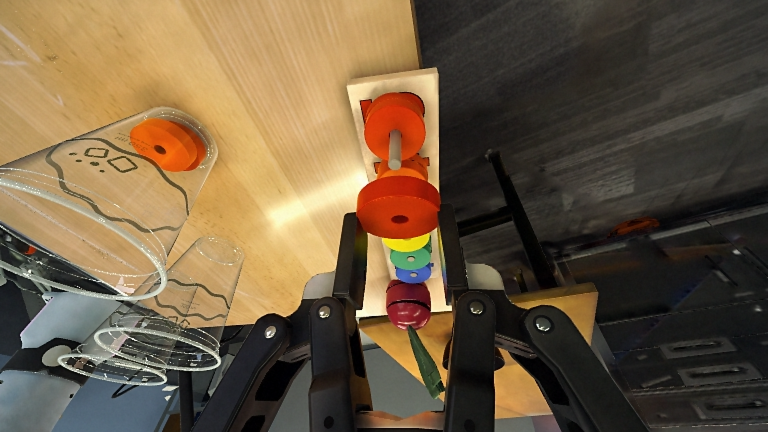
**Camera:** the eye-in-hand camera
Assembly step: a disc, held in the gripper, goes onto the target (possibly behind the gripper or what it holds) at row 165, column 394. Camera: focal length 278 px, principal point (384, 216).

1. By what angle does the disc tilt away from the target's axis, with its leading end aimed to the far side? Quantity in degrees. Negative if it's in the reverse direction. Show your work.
Leading end at (398, 201)
10 mm back along its center line: (398, 220)
If it were straight, that would be at (398, 216)
The difference has a component of 4.1 px to the far side
At about 1.65 px/mm, that's 4.1 / 1.65 = 2.5 mm
Its tail end leans asin(2.5 / 10) = 14° that way, so its leading end points to the near side
Answer: -14
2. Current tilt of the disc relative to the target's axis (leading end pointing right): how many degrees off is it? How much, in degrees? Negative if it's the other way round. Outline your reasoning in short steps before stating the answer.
Leading end at (398, 201)
10 mm back along its center line: (398, 220)
If it were straight, that would be at (398, 216)
The difference has a component of 0.6 px right
At about 2.35 px/mm, that's 0.6 / 2.35 = 0.3 mm
Its tail end leans asin(0.3 / 10) = 2° that way, so its leading end points left
Answer: -2
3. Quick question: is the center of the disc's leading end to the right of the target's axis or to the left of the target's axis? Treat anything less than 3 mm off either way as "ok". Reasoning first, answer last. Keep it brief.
Leading end at (398, 201), target at (394, 165)
Gap along the axis ≈ 27.8 mm
Pushed straight on, it lands at (398, 165)
Its miss has a component of 4.1 px right
Scale that way ≈ 1.93 px/mm
Offset = 4.1 / 1.93 = 2.1 mm
Answer: ok
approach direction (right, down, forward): [0.05, -0.70, 0.71]
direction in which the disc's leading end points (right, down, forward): [0.02, -0.86, 0.51]
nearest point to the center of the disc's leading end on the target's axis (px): (393, 200)
